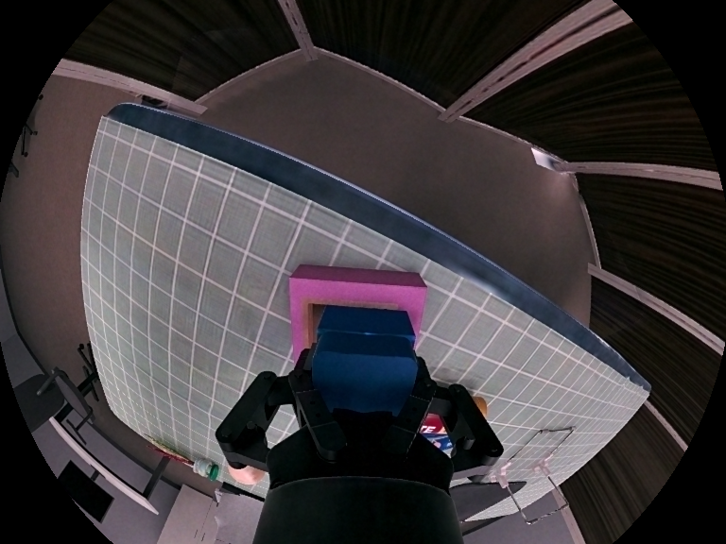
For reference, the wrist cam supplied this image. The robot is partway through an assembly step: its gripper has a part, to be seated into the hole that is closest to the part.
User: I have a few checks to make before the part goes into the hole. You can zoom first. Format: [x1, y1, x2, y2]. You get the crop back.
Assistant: [270, 200, 490, 420]
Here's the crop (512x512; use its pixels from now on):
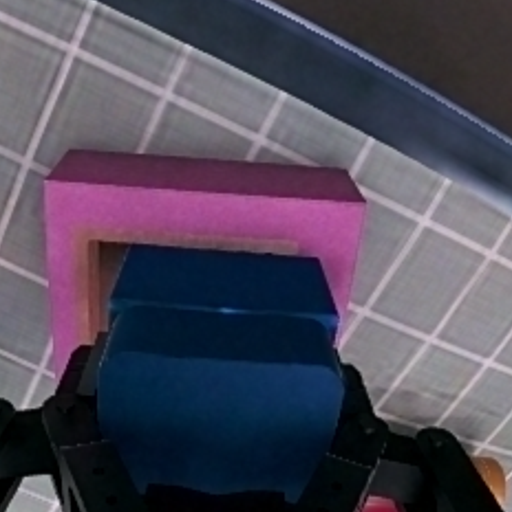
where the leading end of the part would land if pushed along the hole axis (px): (217, 320)
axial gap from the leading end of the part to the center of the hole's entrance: 6.9 mm

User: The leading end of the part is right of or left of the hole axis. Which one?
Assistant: right

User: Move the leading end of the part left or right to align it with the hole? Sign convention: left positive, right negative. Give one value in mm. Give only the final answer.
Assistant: 13.4
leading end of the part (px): (217, 331)
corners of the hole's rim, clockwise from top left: (87, 239), (281, 253), (260, 400), (91, 388)
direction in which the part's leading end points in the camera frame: [0.01, -0.27, 0.96]

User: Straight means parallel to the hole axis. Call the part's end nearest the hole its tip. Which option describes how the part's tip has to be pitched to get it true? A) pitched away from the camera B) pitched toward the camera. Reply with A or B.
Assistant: B

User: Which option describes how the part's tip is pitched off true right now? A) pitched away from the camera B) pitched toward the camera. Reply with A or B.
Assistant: A

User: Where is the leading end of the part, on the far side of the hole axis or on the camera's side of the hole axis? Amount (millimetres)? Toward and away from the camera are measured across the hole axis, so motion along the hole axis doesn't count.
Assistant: 4.0 mm to the camera's side

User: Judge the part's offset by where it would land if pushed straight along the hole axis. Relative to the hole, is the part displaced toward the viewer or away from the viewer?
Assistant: Toward the viewer
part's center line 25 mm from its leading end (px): (216, 373)
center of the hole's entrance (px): (179, 328)

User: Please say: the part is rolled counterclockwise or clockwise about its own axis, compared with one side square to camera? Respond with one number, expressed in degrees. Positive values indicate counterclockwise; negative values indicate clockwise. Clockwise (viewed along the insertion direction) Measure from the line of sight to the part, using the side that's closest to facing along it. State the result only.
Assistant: -3.6
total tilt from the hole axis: 2.9 degrees
